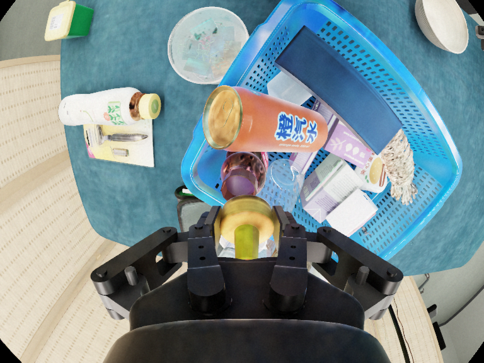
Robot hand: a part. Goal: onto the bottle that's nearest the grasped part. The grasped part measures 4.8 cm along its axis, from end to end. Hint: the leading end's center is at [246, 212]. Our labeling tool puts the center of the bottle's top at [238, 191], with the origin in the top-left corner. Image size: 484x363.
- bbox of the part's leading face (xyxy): [221, 193, 271, 229]
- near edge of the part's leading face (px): [252, 194]
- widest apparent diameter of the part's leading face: 50 px
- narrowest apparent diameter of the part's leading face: 35 px
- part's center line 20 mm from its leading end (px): [246, 232]
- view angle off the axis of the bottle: 31°
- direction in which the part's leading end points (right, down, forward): [0.02, -0.59, 0.81]
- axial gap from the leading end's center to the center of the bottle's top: 36.0 mm
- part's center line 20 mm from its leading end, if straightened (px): [243, 228]
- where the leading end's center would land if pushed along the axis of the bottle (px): [250, 191]

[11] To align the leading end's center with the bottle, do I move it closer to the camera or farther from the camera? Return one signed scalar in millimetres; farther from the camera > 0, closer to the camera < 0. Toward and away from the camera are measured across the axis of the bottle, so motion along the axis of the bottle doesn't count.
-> +3.1

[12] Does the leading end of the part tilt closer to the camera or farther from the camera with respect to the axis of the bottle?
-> closer

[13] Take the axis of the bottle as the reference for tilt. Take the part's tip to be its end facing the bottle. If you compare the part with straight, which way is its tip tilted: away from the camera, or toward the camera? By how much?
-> Toward the camera, 8 degrees

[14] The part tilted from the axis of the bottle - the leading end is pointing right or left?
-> left
